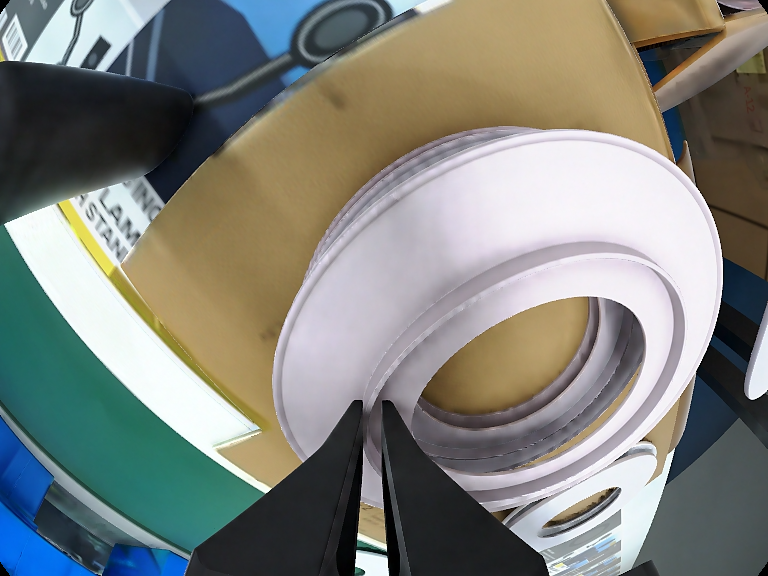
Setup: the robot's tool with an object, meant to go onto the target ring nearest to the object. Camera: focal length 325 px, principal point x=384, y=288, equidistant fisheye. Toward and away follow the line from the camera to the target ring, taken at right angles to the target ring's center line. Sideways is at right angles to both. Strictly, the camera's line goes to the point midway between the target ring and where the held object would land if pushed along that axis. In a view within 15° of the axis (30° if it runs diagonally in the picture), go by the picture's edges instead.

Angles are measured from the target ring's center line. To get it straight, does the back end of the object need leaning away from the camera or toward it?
Toward the camera
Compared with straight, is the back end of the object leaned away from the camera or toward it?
Away from the camera
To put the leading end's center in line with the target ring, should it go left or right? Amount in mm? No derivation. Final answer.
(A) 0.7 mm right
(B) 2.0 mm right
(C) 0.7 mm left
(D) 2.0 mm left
B
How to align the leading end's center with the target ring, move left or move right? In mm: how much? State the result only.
2.0 mm right
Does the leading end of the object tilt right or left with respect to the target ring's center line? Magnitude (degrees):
5 degrees right
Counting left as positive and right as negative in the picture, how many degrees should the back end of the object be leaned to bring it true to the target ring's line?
-5°
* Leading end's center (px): x=538, y=405
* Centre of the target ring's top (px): x=520, y=367
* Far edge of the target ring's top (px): x=558, y=431
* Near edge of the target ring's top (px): x=441, y=249
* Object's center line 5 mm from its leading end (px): x=543, y=414
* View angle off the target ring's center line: 47 degrees
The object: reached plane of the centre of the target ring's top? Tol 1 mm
No
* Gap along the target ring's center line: 24.1 mm
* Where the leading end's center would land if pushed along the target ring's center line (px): x=516, y=368
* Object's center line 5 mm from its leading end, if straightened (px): x=543, y=414
